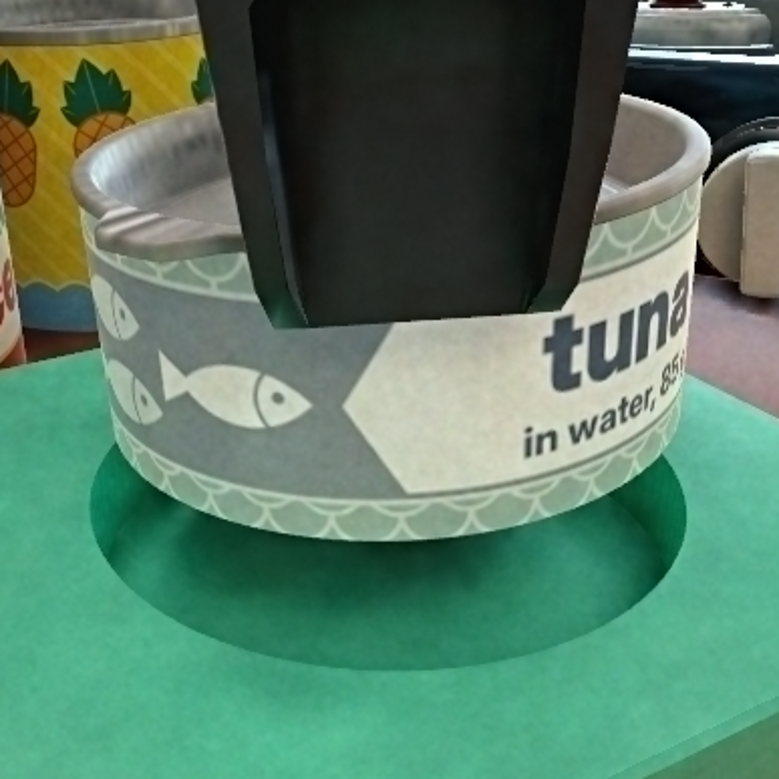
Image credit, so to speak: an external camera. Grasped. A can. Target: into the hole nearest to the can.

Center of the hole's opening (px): (382, 474)
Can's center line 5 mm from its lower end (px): (388, 350)
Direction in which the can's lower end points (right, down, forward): [0.07, 0.90, 0.43]
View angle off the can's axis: 64°
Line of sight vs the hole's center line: 59°
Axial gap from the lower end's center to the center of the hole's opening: 7.5 mm
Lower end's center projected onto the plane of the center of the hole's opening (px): (388, 443)
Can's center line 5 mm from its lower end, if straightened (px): (390, 350)

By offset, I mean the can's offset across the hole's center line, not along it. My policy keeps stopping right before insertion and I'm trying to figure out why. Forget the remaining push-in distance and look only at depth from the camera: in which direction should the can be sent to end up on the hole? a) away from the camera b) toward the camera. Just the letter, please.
b

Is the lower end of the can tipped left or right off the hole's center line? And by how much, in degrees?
Right, 2°

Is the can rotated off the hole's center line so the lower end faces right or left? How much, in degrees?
Right, 2°
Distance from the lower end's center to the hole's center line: 7.3 mm
